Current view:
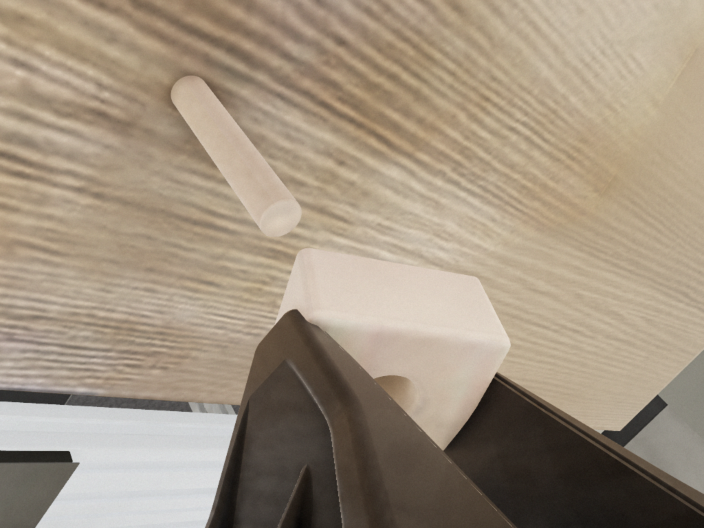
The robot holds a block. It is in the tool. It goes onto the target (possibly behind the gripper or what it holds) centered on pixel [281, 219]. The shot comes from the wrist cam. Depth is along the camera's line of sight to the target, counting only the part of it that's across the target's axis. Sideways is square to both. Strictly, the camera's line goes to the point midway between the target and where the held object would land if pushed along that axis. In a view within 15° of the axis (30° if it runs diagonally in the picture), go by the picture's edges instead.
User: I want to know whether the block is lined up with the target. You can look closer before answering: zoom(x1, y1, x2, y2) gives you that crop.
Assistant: zoom(220, 120, 560, 460)
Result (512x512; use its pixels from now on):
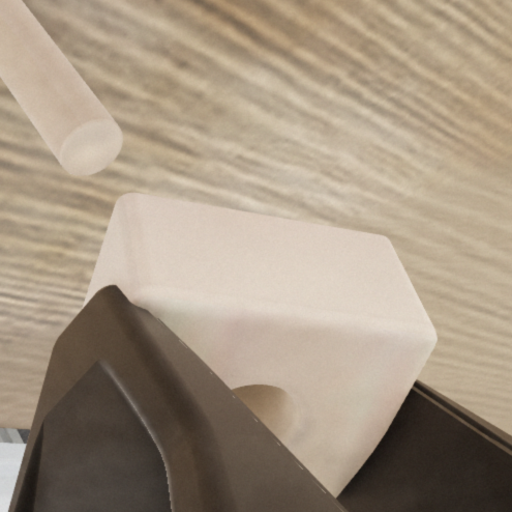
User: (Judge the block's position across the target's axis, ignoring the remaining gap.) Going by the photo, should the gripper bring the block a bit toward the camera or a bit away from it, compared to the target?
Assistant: A bit toward the camera, 0.8 mm.
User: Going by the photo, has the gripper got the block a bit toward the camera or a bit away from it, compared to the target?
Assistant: A bit away from the camera, 0.8 mm.
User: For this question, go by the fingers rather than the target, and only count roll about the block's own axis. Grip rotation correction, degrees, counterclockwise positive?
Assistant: -10°
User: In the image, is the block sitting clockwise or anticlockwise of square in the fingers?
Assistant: anticlockwise
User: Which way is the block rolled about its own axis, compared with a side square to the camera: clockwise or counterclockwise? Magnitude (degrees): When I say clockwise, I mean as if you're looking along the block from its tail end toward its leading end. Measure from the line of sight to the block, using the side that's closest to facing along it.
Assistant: 30° clockwise
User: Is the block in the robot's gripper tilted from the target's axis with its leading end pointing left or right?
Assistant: Right
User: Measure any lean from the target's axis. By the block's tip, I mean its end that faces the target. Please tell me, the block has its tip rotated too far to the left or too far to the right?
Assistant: Too far to the right.
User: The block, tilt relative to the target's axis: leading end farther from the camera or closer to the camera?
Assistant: Farther
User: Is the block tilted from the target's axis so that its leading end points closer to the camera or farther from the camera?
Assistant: Farther
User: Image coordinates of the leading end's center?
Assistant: (218, 320)
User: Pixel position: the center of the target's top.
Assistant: (93, 149)
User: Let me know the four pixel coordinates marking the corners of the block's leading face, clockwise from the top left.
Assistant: (119, 187), (394, 236), (298, 427), (50, 399)
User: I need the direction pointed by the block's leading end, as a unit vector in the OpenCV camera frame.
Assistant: [-0.16, -0.58, 0.80]
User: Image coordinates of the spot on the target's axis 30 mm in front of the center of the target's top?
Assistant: (212, 315)
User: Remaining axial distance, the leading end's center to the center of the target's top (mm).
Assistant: 30.5 mm
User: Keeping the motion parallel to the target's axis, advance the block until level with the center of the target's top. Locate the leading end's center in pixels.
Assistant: (97, 151)
